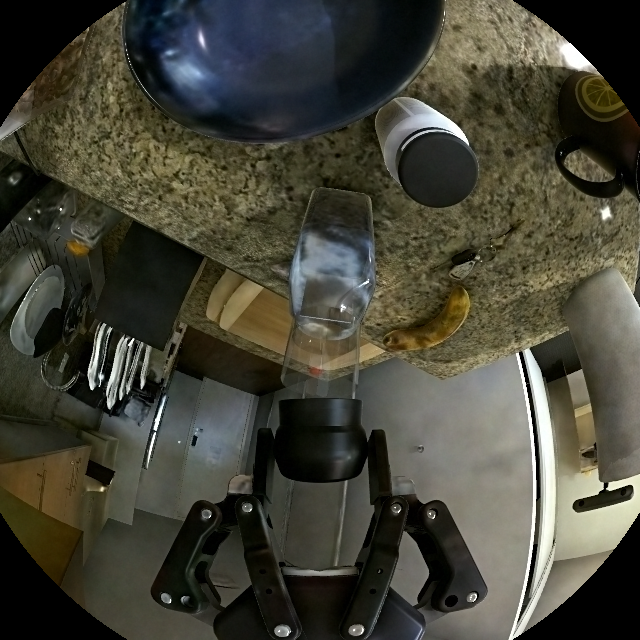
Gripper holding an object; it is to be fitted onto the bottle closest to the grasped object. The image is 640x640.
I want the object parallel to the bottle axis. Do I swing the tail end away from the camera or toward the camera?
toward

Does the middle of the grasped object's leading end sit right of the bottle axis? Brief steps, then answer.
Leading end at (320, 402), bottle at (318, 386)
Gap along the axis ≈ 7.7 mm
Pushed straight on, it lands at (322, 389)
Its miss has a component of 3.9 px right
Scale that way ≈ 1.76 px/mm
Offset = 3.9 / 1.76 = 2.2 mm
So: yes

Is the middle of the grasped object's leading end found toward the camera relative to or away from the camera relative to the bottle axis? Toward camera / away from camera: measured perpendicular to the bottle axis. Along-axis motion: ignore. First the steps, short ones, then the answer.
Leading end at (320, 402), bottle at (318, 386)
Gap along the axis ≈ 7.7 mm
Pushed straight on, it lands at (322, 389)
Its miss has a component of 2.3 px away from the camera
Scale that way ≈ 0.55 px/mm
Offset = 2.3 / 0.55 = 4.2 mm
So: away
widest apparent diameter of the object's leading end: 84 px
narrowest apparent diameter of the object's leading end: 7 px
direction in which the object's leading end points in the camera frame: [0.00, -0.92, 0.39]
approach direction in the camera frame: [0.11, -0.83, 0.55]
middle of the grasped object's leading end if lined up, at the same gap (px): (316, 399)
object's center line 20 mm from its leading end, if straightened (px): (316, 436)
